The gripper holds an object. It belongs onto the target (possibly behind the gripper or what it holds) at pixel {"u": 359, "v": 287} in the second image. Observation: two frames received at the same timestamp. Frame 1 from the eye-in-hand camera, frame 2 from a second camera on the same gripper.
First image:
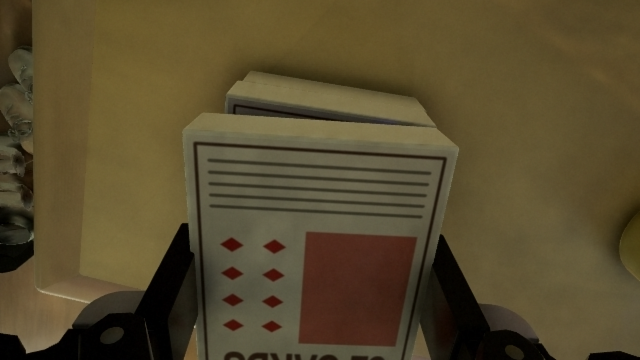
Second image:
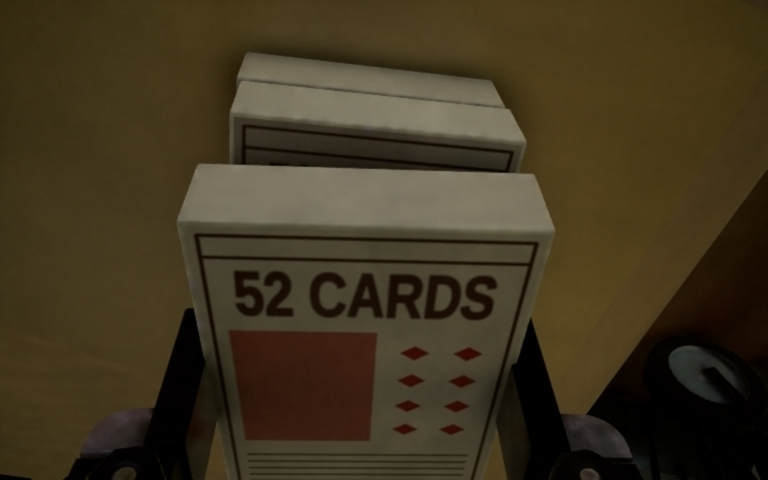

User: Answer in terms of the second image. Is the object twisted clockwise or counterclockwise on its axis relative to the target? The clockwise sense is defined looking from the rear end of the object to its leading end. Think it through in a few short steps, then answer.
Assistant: Across its leading end, its midline runs from (222, 323) to (496, 328)
Matched to the target, that would run from (222, 315) to (494, 335)
So it's rolled about 5° counterclockwise
So: counterclockwise
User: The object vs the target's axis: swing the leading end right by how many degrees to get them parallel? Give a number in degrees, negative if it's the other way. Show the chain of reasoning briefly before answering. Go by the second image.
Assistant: Leading end at (361, 326)
10 mm back along its center line: (361, 359)
If it were straight, that would be at (362, 356)
The difference has a component of 1.2 px left
At about 4.44 px/mm, that's 1.2 / 4.44 = 0.3 mm
Its rear end leans asin(0.3 / 10) = 2° that way, so its leading end points right
So: -2
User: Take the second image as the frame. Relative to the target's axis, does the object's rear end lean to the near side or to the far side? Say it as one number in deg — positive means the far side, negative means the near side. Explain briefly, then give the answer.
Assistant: If it were straight, the object would be seen about 43° from end-on
It's seen about 48° from end-on
Its rear end leans 48 - 43 = 5° to the far side, so its leading end points to the near side
So: 5
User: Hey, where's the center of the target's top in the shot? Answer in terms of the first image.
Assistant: (311, 232)
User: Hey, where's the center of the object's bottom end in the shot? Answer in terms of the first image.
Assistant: (310, 256)
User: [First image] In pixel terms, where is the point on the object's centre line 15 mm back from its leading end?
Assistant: (311, 287)
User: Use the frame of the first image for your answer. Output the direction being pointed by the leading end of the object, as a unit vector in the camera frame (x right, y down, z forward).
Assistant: [-0.03, -0.39, 0.92]
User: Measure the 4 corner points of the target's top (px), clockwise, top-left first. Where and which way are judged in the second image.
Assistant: (227, 109), (530, 140), (451, 410), (229, 400)
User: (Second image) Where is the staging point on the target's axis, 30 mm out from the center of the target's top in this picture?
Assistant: (362, 376)
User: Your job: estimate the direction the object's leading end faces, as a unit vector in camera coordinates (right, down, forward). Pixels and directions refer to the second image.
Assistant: [-0.03, -0.64, 0.77]
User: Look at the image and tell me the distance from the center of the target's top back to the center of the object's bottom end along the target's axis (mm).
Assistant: 13.9 mm
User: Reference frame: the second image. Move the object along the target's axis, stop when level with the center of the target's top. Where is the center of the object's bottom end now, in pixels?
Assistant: (360, 288)
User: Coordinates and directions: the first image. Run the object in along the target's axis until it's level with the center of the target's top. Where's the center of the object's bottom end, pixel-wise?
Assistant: (311, 231)
